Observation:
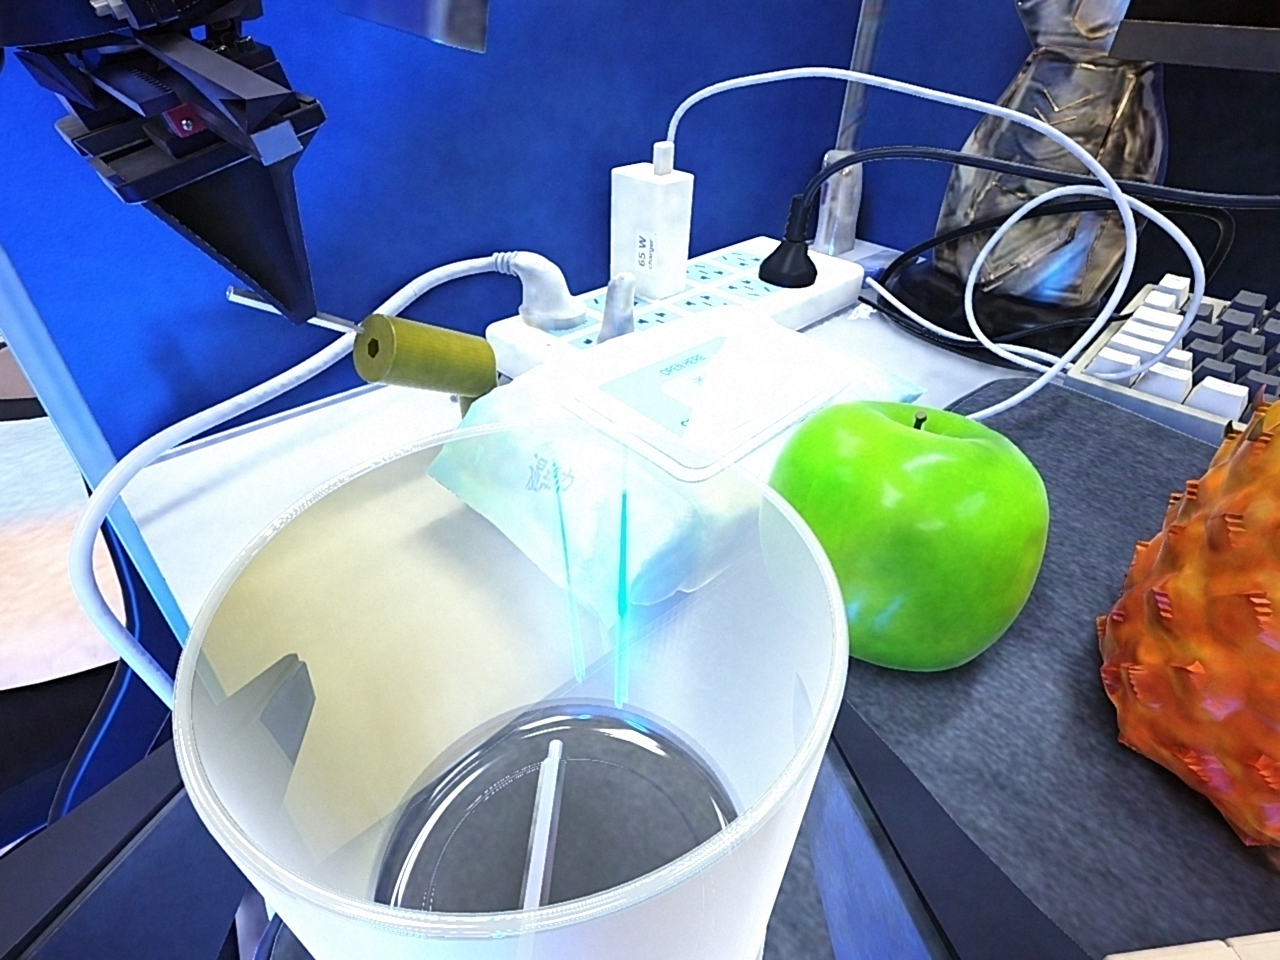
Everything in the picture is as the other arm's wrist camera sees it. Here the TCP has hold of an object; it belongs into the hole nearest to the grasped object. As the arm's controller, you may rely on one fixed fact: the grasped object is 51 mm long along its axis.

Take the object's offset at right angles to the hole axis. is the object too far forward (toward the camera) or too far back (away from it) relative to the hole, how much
too far back, 4.5 mm
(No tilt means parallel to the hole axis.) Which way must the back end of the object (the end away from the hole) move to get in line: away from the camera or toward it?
Toward it
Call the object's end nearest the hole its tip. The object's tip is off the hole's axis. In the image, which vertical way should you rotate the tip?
Up
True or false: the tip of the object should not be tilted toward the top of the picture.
False
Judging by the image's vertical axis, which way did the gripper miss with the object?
Up
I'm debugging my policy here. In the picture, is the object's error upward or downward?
Upward
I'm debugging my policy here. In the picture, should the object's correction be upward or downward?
Downward
